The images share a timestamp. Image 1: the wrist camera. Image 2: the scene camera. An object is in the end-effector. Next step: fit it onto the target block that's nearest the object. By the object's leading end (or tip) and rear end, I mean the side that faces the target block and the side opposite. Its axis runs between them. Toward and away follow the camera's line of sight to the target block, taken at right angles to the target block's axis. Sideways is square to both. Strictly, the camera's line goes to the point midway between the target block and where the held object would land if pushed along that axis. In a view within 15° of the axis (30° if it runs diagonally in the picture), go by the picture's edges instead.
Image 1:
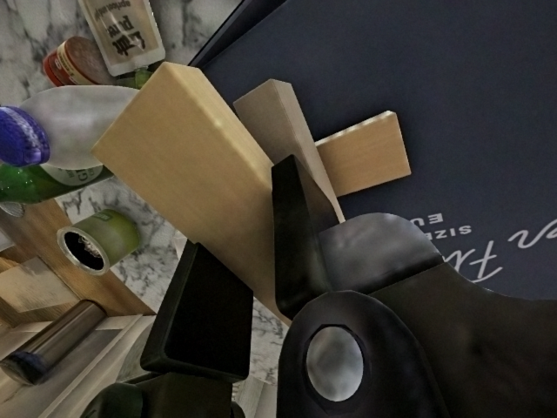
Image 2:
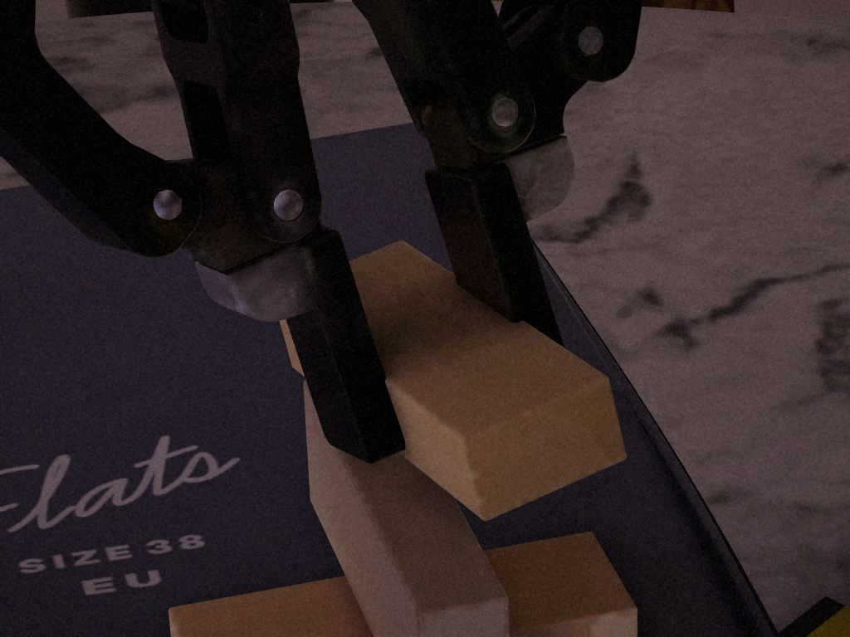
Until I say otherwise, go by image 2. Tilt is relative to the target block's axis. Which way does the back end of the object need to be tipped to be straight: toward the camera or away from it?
The back end needs to be tipped toward the camera.
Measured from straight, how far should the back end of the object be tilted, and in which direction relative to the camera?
5°, toward the camera
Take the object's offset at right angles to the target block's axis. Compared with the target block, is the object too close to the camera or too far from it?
Too close
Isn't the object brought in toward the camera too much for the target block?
Yes
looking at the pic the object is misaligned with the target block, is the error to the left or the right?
to the right
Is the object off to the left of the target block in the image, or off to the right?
It's off to the right.
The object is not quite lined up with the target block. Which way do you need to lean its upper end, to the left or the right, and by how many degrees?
To the right, 11°
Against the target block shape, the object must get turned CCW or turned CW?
CW
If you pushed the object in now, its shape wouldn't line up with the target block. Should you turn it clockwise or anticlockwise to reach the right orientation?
Turn it clockwise.
